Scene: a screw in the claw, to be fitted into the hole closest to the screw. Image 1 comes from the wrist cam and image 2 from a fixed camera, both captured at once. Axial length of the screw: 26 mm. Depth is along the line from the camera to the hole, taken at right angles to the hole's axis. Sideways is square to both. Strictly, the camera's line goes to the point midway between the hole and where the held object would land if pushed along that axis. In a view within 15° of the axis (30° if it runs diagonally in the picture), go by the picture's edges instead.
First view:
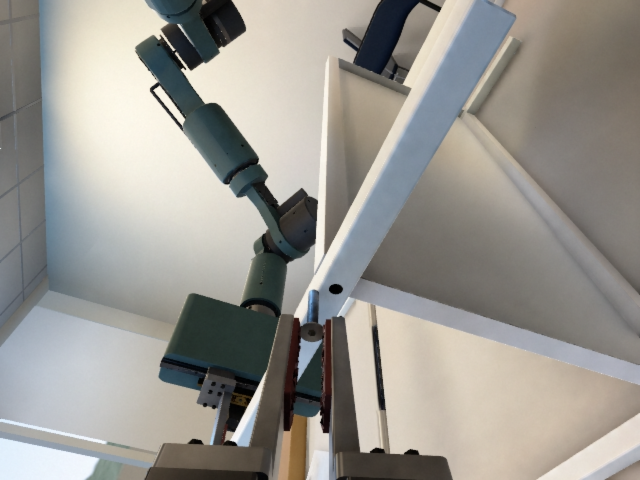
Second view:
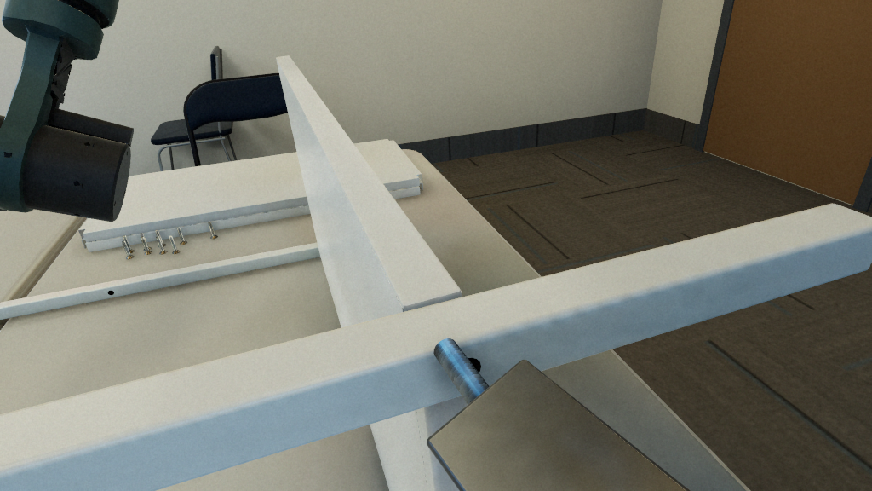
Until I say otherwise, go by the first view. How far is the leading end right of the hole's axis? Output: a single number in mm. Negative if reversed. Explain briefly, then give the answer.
Leading end at (313, 292), hole at (335, 289)
Gap along the axis ≈ 1.1 mm
Pushed straight in, it lands at (313, 291)
Its miss has a component of 22.0 px left
Scale that way ≈ 2.21 px/mm
Offset = 22.0 / 2.21 = 10.0 mm
=> -10.0
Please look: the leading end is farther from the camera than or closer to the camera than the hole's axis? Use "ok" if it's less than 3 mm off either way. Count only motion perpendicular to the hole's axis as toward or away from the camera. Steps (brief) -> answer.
The first view: leading end at (313, 292), hole at (335, 289)
The second view: leading end at (443, 347), hole at (466, 370)
Let g be the gap along the axis, d the offset away from the first view's camera, and s the offset to the right in the first view
s ≈ -10.0 mm
In the first view it looks 1.5 mm out along the axis: 0.66 g + 0.75 d + 0.03 s = 1.5
In the second view it looks -1.5 mm across the axis (right is positive): -1.0 d + 0.01 s = -1.5
Solving: g = 1.1 mm, d = 1.4 mm
=> ok
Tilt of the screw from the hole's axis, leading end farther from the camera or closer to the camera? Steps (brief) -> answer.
If it were straight, the screw would be seen about 42° from end-on
It's seen about 38° from end-on
Its back end leans 42 - 38 = 4° closer to the camera, so its leading end points farther from the camera
=> farther
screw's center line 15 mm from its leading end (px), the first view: (312, 314)
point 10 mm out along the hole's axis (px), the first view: (336, 304)
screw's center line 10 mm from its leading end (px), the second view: (467, 379)
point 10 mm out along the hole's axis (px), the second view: (487, 404)
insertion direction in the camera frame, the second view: [-0.33, -0.44, 0.84]
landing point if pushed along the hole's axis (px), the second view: (441, 343)
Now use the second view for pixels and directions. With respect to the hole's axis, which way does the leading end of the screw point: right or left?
left
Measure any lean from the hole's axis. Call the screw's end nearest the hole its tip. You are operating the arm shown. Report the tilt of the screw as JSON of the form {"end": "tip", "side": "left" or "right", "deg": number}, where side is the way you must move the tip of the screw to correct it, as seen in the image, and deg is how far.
{"end": "tip", "side": "right", "deg": 4}
